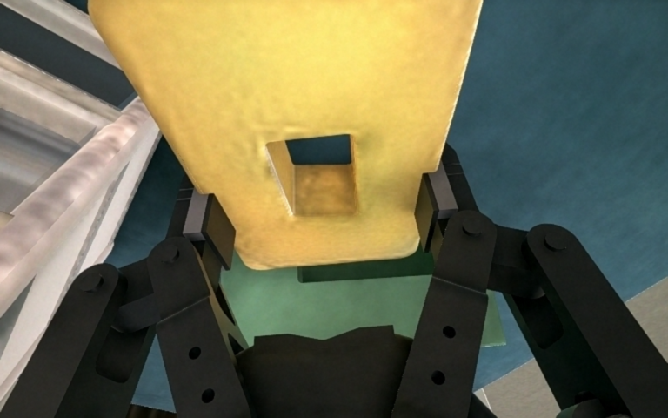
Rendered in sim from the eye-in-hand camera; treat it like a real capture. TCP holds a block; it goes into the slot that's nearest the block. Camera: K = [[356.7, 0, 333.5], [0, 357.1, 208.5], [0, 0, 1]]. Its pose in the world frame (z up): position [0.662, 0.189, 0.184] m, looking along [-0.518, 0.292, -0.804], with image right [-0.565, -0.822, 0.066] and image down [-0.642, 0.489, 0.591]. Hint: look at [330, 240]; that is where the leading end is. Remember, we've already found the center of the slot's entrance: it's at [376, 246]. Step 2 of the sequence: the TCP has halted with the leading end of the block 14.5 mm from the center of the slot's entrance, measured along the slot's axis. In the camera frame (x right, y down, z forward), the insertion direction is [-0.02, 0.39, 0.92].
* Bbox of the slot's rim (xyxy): [296, 213, 461, 283]
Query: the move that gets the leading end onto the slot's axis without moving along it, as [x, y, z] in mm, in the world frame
[-12.6, -19.0, 0.0]
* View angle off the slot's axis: 19°
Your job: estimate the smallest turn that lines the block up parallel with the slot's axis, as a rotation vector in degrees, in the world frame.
[-4, -11, -4]
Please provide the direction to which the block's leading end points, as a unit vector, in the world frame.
[-0.83, 0.46, -0.33]
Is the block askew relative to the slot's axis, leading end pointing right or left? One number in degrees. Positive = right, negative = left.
8
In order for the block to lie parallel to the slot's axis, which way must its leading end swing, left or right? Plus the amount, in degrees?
Left, 8°
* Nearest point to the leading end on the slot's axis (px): [381, 237]
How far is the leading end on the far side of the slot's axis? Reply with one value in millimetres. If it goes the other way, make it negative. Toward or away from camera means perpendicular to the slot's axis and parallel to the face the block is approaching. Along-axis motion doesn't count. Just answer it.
-7.0
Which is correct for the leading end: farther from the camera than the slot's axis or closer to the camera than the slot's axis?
Closer
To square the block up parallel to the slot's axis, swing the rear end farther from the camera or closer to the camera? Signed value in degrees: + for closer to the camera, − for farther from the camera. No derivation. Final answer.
10
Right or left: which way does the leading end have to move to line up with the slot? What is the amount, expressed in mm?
Right, 21.7 mm
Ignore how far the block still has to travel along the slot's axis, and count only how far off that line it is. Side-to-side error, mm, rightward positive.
-21.7 mm
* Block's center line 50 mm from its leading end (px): [318, 166]
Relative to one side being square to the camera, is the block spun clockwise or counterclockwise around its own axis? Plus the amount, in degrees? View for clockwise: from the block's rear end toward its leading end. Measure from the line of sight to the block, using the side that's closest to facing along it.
Clockwise, 5°
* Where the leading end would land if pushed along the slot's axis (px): [330, 249]
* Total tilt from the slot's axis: 12°
